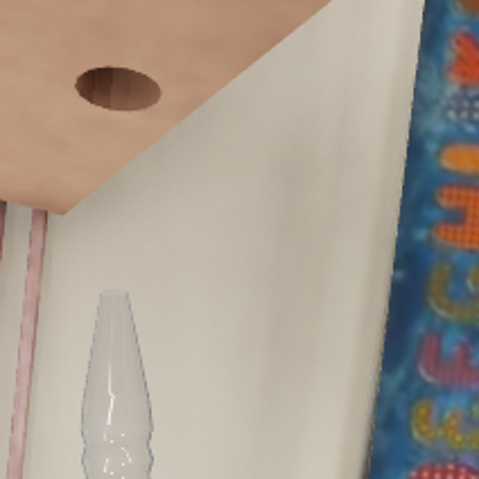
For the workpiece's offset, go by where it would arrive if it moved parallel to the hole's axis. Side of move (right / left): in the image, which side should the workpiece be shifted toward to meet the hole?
Left
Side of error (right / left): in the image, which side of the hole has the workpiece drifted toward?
Right
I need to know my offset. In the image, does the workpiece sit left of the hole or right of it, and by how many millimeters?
Right of it, 2.1 mm
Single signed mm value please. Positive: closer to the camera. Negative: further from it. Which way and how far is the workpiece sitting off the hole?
4.1
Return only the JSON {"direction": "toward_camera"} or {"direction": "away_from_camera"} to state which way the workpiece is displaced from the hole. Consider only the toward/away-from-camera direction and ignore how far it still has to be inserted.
{"direction": "toward_camera"}
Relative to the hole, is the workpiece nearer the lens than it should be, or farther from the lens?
Nearer
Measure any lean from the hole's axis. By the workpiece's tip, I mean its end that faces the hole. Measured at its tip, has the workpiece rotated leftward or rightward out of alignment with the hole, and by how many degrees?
Leftward, 7°
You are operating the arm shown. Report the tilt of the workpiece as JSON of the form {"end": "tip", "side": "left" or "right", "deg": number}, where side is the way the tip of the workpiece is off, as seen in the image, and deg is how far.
{"end": "tip", "side": "left", "deg": 7}
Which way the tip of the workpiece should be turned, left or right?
It should be turned to the right.
